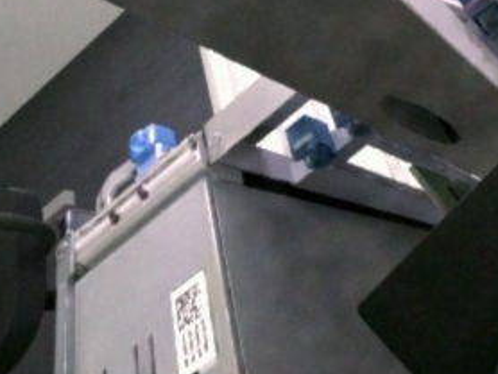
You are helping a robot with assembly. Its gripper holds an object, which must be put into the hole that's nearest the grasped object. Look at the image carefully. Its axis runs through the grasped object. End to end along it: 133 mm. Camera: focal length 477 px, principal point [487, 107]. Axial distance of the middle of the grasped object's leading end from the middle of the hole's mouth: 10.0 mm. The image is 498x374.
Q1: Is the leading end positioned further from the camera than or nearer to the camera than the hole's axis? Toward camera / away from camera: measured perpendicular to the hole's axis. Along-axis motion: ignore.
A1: Further

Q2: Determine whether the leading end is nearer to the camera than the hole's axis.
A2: No
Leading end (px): [440, 176]
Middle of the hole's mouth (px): [424, 123]
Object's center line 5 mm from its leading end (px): [452, 191]
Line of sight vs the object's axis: 65°
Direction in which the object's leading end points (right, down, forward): [-0.62, -0.63, 0.46]
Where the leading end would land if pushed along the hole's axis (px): [425, 145]
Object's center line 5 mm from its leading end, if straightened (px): [449, 193]
